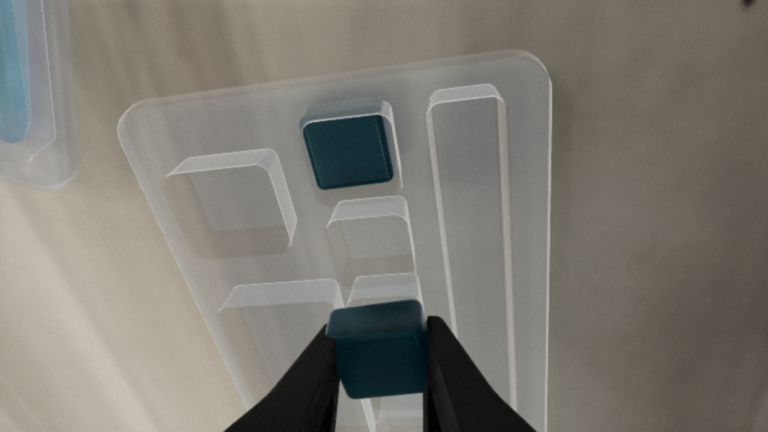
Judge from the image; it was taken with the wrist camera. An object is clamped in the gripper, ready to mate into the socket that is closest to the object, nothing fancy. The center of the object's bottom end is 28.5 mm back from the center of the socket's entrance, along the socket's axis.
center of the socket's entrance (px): (371, 253)
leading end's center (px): (384, 333)
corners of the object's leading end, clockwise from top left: (328, 305), (420, 293), (436, 359), (352, 368)
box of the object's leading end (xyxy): [328, 293, 436, 368]
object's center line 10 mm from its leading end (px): (381, 368)
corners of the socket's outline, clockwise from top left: (322, 222), (407, 214), (417, 283), (340, 289)
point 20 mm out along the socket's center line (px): (363, 304)
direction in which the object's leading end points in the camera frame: [0.06, -0.54, 0.84]
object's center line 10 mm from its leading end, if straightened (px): (380, 368)
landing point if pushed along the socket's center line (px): (392, 255)

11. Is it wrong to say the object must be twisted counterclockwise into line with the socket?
Yes

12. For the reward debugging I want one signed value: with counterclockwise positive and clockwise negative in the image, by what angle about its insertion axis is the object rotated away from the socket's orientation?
4°

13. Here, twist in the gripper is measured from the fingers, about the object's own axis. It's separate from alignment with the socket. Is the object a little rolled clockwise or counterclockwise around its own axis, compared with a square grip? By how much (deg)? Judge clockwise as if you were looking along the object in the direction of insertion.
15° counterclockwise

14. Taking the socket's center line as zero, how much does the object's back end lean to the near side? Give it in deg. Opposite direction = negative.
0

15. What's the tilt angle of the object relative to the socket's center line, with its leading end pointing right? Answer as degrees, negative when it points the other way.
-1

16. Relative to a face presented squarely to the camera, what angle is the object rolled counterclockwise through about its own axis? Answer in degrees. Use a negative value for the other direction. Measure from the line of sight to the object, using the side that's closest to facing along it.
+17

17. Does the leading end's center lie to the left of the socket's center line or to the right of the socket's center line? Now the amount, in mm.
6 mm right

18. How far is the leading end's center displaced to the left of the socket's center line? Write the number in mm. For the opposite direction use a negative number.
-6
